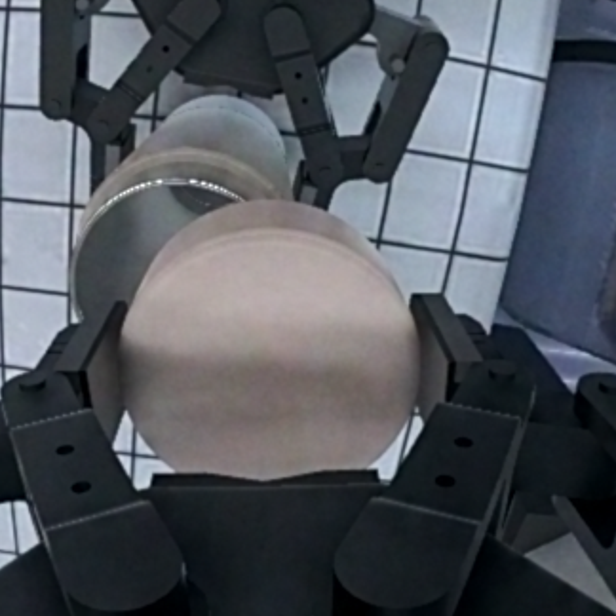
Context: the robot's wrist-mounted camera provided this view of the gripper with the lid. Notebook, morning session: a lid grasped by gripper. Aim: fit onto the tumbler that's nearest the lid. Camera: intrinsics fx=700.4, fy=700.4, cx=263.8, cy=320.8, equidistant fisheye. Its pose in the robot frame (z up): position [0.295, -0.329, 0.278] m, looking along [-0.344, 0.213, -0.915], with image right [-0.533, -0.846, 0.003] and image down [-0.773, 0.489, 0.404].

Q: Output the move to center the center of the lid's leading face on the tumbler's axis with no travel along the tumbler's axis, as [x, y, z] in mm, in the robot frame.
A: [17.5, 15.1, 0.0]
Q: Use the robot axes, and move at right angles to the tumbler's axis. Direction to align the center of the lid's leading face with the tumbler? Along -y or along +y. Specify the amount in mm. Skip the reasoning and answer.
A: +y, 15 mm
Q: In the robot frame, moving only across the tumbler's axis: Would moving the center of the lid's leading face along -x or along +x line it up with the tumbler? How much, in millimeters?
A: +x, 17 mm
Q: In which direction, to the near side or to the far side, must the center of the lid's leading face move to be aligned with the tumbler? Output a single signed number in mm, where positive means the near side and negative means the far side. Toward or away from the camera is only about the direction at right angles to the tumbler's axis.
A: 4
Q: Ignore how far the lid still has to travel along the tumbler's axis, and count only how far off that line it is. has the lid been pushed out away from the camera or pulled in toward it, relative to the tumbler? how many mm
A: pushed out away from the camera, 4 mm
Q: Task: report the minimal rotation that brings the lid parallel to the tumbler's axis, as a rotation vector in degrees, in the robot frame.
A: [0, -1, 0]
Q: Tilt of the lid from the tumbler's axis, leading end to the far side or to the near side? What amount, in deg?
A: 0 deg
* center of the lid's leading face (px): [269, 330]
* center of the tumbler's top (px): [179, 289]
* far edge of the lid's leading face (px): [251, 442]
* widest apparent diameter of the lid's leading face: 266 px
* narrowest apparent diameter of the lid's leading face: 243 px
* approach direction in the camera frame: [0.00, -0.40, 0.91]
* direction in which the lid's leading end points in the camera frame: [0.00, -0.40, 0.92]
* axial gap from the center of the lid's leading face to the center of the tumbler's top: 10 mm
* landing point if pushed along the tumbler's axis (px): [268, 314]
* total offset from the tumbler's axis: 23 mm
